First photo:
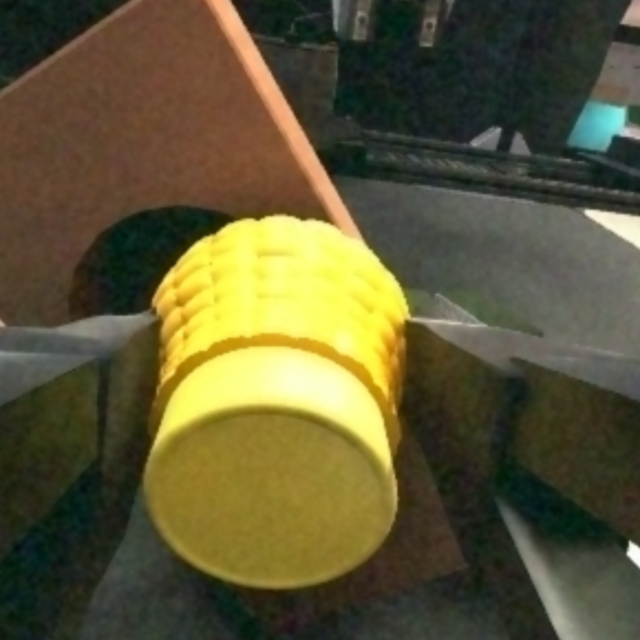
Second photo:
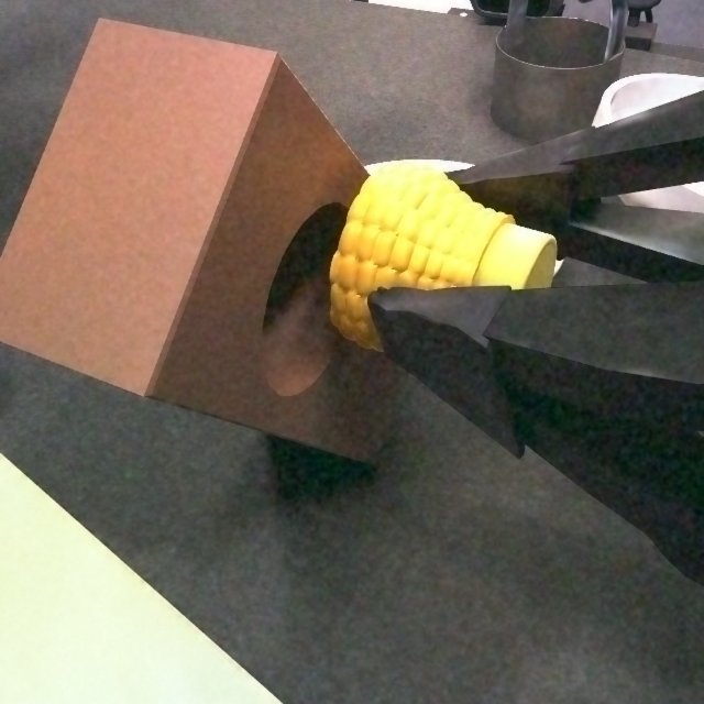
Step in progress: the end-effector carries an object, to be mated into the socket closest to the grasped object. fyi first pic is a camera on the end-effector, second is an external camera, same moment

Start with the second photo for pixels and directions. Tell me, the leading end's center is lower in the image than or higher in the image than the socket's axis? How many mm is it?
13 mm higher

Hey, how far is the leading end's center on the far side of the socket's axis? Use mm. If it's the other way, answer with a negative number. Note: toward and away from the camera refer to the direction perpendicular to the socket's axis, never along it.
+9

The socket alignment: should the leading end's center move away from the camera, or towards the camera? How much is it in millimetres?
9 mm towards

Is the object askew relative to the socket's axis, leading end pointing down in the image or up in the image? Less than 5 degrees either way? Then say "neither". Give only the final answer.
neither

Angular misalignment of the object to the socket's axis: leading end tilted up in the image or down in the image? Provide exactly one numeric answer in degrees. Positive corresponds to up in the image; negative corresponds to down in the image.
+1
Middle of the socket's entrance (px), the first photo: x=187, y=321
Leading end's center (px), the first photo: x=280, y=326
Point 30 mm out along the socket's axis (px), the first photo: x=146, y=439
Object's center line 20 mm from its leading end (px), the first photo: x=275, y=404
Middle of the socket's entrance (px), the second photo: x=315, y=301
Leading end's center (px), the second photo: x=371, y=250
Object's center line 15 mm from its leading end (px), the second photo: x=436, y=270
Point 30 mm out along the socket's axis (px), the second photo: x=450, y=342
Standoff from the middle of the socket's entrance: 5 mm
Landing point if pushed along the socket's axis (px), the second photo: x=349, y=244
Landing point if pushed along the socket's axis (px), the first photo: x=280, y=311

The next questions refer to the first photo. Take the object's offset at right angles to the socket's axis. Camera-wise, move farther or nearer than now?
Farther

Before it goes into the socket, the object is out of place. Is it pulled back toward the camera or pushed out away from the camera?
Pulled back
